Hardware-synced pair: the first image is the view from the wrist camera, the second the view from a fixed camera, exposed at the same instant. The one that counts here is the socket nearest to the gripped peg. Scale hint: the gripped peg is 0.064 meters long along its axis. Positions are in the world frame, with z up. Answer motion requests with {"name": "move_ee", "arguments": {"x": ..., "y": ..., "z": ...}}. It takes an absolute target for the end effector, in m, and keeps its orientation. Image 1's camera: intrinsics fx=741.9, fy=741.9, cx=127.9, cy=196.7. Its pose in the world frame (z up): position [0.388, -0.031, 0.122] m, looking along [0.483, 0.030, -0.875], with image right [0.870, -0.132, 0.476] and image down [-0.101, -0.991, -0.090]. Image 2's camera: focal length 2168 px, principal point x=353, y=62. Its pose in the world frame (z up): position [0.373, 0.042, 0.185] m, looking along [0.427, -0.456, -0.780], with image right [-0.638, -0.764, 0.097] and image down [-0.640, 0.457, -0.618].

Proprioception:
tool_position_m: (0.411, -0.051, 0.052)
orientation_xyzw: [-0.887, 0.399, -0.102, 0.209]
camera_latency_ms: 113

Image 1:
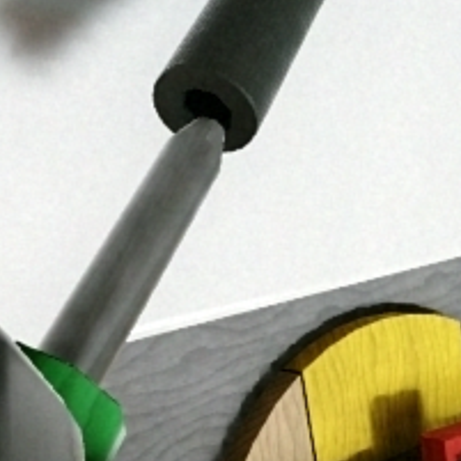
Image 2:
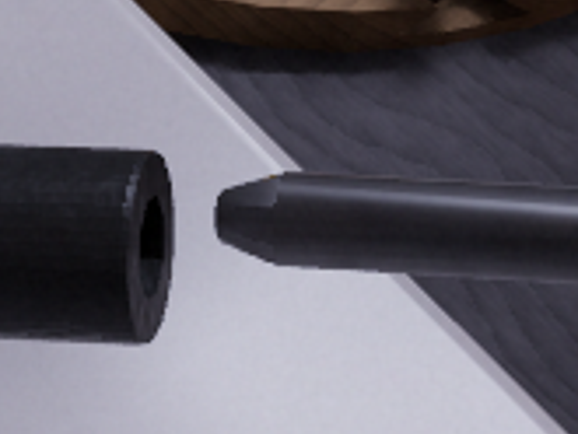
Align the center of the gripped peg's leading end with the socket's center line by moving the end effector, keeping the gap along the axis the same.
{"name": "move_ee", "arguments": {"x": 0.411, "y": -0.052, "z": 0.046}}
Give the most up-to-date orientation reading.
[-0.887, 0.399, -0.102, 0.209]
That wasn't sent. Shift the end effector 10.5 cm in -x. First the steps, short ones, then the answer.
Now at (0.411, -0.051, 0.052)
Move by (-0.105, 0.000, 0.000)
x: 0.411 - 0.105 = 0.306
y: -0.051 + 0.000 = -0.051
z: 0.052 + 0.000 = 0.052
Answer: {"name": "move_ee", "arguments": {"x": 0.306, "y": -0.051, "z": 0.052}}
